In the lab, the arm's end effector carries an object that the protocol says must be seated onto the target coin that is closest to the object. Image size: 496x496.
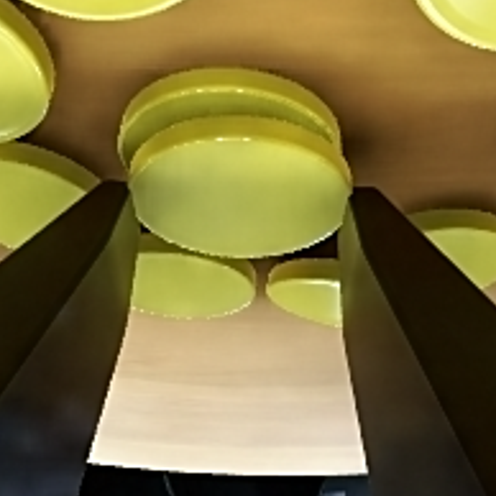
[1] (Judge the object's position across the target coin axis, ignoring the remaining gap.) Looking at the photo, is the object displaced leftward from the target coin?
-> No
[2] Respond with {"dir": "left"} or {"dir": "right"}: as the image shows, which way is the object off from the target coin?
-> {"dir": "right"}
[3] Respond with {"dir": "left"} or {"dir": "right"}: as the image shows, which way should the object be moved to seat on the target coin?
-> {"dir": "left"}
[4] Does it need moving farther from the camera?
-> No.
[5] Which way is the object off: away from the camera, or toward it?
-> away
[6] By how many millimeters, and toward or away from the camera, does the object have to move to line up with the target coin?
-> 2.8 mm toward the camera.
